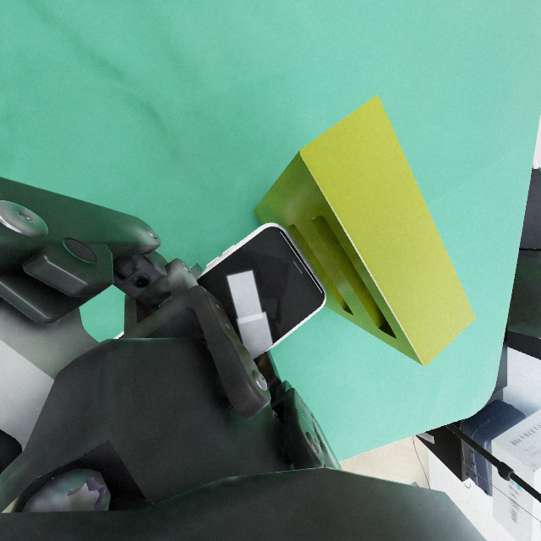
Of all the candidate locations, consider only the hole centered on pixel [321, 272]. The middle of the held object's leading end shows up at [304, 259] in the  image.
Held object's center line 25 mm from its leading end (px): [276, 280]
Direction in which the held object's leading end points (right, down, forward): [0.79, -0.60, 0.06]
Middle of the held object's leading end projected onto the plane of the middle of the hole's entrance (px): [306, 257]
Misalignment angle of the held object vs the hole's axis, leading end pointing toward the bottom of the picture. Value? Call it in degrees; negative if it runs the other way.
+1
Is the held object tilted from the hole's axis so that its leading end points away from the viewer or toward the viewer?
Toward
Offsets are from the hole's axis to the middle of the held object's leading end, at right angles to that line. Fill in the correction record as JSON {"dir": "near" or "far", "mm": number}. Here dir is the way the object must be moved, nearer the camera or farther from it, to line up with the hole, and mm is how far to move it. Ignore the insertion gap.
{"dir": "near", "mm": 5.4}
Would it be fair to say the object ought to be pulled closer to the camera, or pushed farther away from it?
pulled
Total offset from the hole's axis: 15.3 mm
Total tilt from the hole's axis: 3°
